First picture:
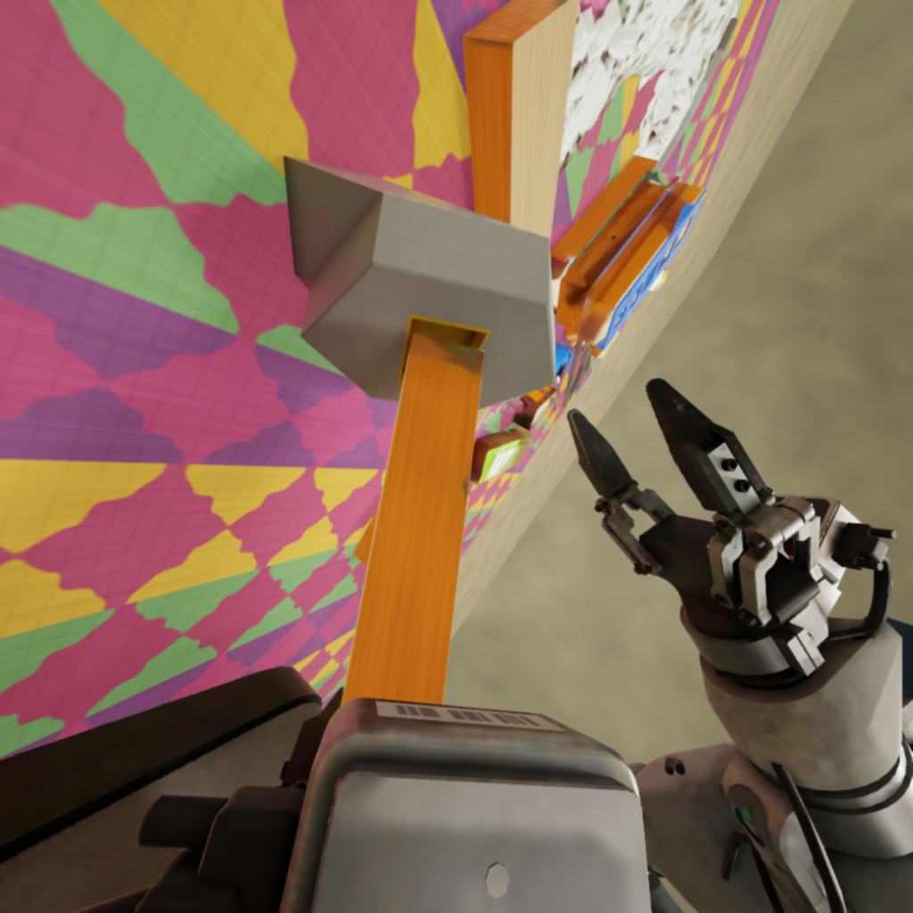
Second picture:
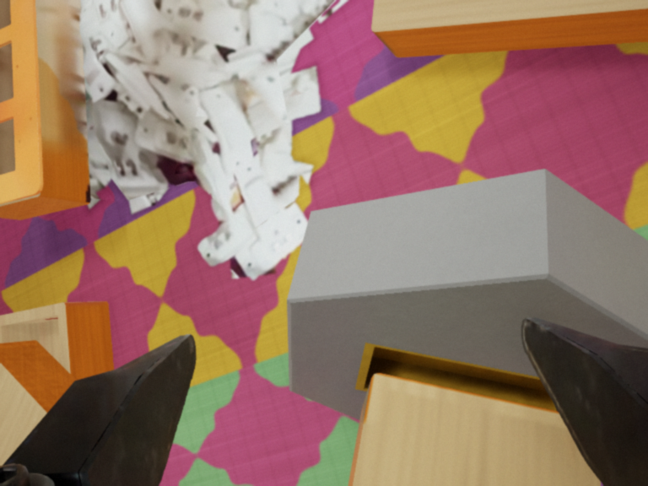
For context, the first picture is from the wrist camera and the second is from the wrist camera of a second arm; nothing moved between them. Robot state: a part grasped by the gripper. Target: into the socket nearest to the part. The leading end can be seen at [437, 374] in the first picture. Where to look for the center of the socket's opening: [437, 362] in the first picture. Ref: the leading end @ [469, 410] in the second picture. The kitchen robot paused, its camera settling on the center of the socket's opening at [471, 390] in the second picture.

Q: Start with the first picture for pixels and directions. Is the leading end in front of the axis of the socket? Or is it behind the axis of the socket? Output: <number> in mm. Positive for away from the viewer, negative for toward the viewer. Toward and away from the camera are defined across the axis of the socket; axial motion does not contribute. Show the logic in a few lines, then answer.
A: The first picture: leading end at [437, 374], socket at [437, 362]
The second picture: leading end at [469, 410], socket at [471, 390]
Let g be the gap along the axis, d the offset away from the first picture's camera, and s the offset to the right in the first picture
s ≈ 0.7 mm
In the first picture it looks 7.1 mm out along the axis: 0.86 g + 0.5 d = 7.1
In the second picture it looks -0.1 mm across the axis (right is positive): 1.0 d + 0.09 s = -0.1
Solving: g = 8.4 mm, d = -0.2 mm
=> -0.2
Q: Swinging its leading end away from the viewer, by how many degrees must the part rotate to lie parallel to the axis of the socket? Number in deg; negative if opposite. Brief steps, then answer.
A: If it were straight, the part would be seen about 61° from end-on
It's seen about 60° from end-on
Its back end leans 61 - 60 = 1° toward the viewer, so its leading end points away from the viewer
=> -1
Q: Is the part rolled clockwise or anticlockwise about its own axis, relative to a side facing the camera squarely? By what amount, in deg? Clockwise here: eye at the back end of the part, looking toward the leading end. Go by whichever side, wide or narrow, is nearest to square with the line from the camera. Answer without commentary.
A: clockwise, 6°
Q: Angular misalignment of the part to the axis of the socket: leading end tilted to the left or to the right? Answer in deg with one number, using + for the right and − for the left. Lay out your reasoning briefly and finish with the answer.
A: Leading end at [437, 374]
50 mm back along its center line: [424, 450]
If it were straight, that would be at [429, 451]
The difference has a component of 5.3 px to the left
At about 1.72 px/mm, that's 5.3 / 1.72 = 3.1 mm
Its back end leans asin(3.1 / 50) = 4° that way, so its leading end points to the right
=> 4
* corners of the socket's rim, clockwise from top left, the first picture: [411, 317], [487, 333], [454, 393], [399, 384]
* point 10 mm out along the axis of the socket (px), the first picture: [435, 377]
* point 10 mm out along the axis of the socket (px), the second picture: [469, 416]
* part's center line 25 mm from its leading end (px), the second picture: [463, 482]
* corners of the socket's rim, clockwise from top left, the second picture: [374, 346], [600, 391], [556, 429], [363, 389]
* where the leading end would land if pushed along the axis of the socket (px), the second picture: [470, 389]
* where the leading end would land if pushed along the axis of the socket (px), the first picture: [438, 362]
